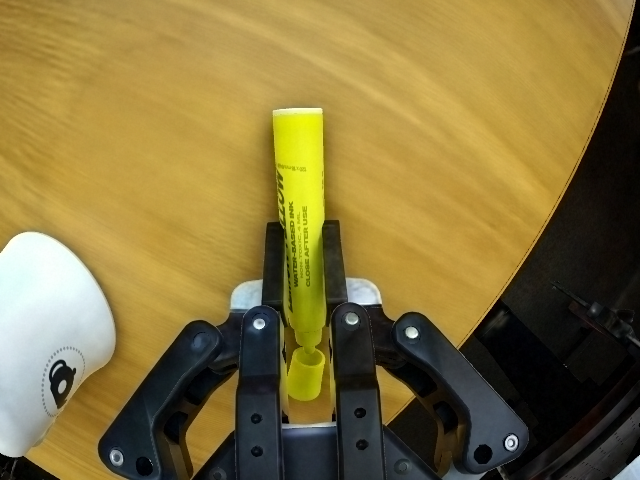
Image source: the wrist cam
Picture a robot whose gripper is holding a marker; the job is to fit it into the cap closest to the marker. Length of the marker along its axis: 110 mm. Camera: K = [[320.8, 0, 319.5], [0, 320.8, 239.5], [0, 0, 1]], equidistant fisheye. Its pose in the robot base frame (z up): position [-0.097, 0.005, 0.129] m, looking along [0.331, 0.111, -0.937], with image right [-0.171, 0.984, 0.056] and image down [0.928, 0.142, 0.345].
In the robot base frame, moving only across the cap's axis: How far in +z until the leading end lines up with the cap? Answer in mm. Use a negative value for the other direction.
1.8
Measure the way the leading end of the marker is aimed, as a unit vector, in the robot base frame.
[0.98, 0.20, 0.00]
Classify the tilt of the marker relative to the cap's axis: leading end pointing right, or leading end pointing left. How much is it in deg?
right, 11°
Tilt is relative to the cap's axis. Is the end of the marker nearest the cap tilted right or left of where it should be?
right
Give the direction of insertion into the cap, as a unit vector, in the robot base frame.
[1.00, 0.00, 0.00]
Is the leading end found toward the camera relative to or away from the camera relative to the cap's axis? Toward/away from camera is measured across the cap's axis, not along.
away
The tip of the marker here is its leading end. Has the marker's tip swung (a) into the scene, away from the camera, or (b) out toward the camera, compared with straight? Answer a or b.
a
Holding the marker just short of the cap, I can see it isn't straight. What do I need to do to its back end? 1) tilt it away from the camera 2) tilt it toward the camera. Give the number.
1
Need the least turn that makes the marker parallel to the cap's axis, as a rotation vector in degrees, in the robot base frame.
[0, 0, -12]
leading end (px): (309,353)
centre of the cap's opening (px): (309,356)
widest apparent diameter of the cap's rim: 27 px
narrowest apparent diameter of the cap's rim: 17 px
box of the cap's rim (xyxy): [295, 348, 322, 365]
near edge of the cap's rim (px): (307,365)
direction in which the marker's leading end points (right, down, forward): [0.03, 0.94, 0.35]
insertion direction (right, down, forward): [-0.17, 0.93, 0.33]
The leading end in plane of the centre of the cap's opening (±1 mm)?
yes
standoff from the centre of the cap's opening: 0.4 mm
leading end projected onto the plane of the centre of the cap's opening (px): (309,354)
